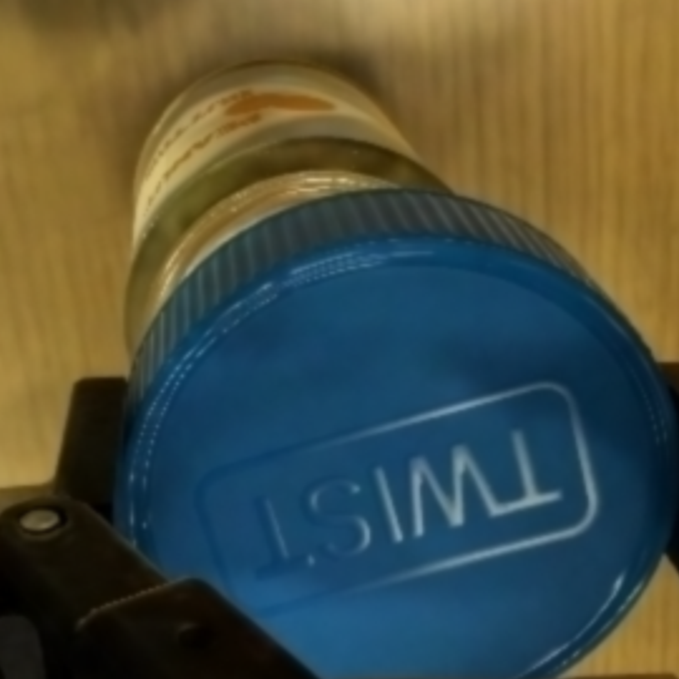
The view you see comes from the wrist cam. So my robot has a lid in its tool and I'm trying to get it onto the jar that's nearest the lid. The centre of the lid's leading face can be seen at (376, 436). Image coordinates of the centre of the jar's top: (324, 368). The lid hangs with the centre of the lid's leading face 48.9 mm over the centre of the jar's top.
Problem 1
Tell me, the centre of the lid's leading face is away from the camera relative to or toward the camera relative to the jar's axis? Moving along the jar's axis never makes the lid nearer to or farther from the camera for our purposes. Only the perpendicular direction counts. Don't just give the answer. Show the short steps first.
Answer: Leading end at (376, 436), jar at (324, 368)
Gap along the axis ≈ 48.9 mm
Pushed straight on, it lands at (331, 313)
Its miss has a component of 50.5 px toward the camera
Scale that way ≈ 5.08 px/mm
Offset = 50.5 / 5.08 = 9.9 mm
So: Toward
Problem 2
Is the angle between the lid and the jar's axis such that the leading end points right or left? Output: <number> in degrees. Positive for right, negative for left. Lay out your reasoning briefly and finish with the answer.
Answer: Leading end at (376, 436)
10 mm back along its center line: (387, 470)
If it were straight, that would be at (388, 470)
The difference has a component of 1.1 px left
At about 7.55 px/mm, that's 1.1 / 7.55 = 0.1 mm
Its rear end leans asin(0.1 / 10) = 1° that way, so its leading end points right
So: 1
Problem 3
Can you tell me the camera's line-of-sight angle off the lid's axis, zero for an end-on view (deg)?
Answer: 28 deg
